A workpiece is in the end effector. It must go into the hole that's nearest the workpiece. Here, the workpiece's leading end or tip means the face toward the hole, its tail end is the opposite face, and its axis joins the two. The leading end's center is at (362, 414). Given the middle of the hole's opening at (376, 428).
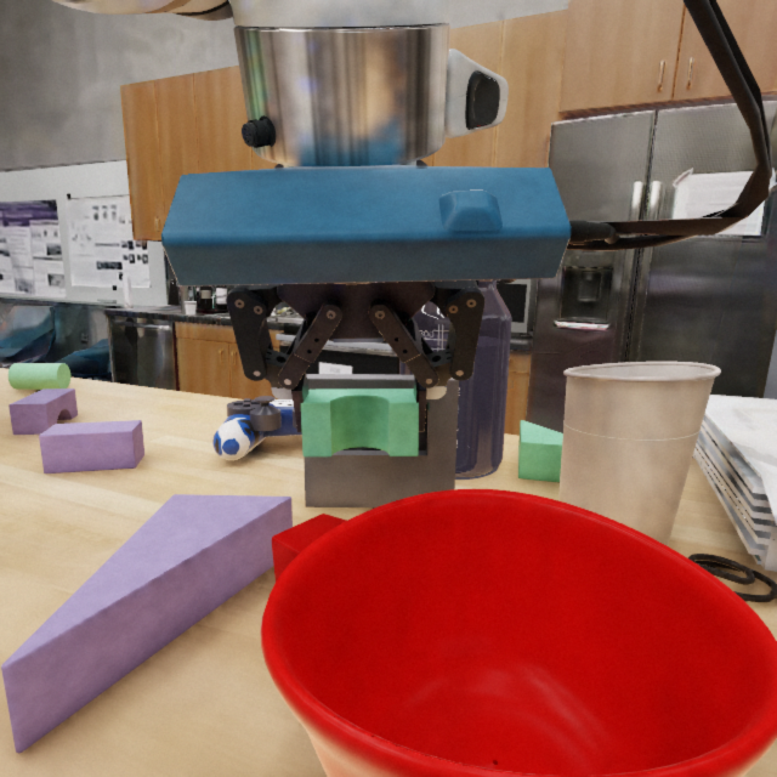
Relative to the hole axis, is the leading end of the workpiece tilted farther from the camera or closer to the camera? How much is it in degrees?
1 deg closer
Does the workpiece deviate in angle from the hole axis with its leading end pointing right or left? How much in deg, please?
0 deg
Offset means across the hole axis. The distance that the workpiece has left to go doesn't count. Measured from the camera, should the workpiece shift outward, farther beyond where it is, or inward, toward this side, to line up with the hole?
Outward
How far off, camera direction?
15.6 mm too close to the camera.
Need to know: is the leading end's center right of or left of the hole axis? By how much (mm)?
10.9 mm left
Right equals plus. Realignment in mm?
10.9 mm
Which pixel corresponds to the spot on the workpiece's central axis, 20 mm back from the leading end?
(361, 422)
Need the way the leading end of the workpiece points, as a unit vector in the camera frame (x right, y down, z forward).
[0.00, -0.23, 0.97]
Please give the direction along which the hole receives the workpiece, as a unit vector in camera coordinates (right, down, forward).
[0.00, -0.21, 0.98]
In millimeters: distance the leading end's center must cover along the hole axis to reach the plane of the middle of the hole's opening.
Hard to tell at this size: probably 0 to 28 mm. A closer look would settle it.
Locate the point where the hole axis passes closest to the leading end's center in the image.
(375, 437)
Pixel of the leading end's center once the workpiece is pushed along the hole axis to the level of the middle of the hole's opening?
(364, 406)
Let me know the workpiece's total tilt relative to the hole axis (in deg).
1
